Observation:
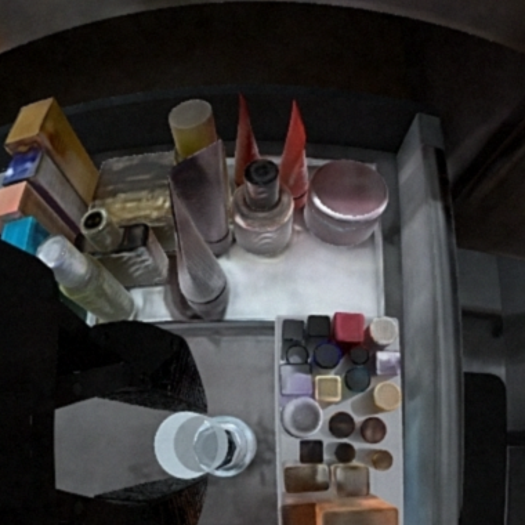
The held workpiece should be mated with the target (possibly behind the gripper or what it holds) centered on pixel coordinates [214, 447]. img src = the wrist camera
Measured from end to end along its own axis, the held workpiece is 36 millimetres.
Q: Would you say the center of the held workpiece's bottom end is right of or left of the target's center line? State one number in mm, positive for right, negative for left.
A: -6.0
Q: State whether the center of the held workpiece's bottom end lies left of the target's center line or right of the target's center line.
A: left
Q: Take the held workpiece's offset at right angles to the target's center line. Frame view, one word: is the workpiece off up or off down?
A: up
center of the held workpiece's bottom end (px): (200, 444)
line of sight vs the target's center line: 9.1°
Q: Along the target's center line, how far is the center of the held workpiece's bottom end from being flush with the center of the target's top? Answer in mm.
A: Hard to tell when looking along the axis: roughly 2 to 27 mm. A look from the side would settle it.
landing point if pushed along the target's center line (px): (204, 443)
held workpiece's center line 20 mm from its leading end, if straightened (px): (193, 444)
